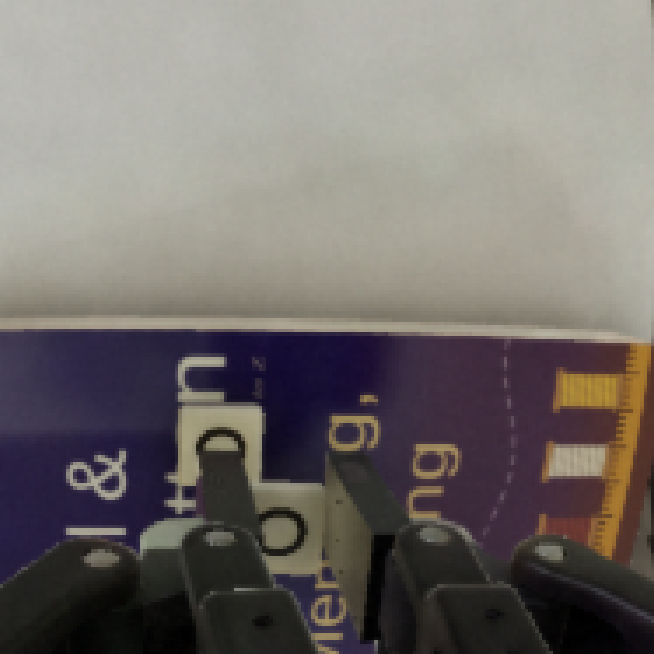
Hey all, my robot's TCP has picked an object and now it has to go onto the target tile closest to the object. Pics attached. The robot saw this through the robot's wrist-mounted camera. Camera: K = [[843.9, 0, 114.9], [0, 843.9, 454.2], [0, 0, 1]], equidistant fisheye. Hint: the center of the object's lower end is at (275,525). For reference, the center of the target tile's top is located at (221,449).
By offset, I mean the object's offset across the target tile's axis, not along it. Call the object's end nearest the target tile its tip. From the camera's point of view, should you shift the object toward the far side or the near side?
The near side

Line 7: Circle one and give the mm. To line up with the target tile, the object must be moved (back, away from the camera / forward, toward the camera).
Forward, toward the camera, 11.3 mm

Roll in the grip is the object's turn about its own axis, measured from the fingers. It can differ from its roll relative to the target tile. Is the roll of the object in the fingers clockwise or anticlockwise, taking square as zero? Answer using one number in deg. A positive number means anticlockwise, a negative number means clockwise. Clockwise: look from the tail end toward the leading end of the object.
-1

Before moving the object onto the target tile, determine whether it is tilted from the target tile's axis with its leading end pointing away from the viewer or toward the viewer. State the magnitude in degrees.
Can't tell exactly from this view: probably between 1° away and 29° away. A closer look or another angle would help.

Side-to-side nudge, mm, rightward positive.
-6.4 mm

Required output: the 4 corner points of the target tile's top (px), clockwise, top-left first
(180,408), (265,409), (260,488), (178,488)

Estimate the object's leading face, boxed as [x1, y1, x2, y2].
[227, 480, 324, 567]

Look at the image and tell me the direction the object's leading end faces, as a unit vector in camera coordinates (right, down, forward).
[0.03, -0.27, 0.96]

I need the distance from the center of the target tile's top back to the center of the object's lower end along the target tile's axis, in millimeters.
22.7 mm

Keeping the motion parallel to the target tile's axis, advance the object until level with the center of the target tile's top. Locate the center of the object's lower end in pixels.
(261,483)
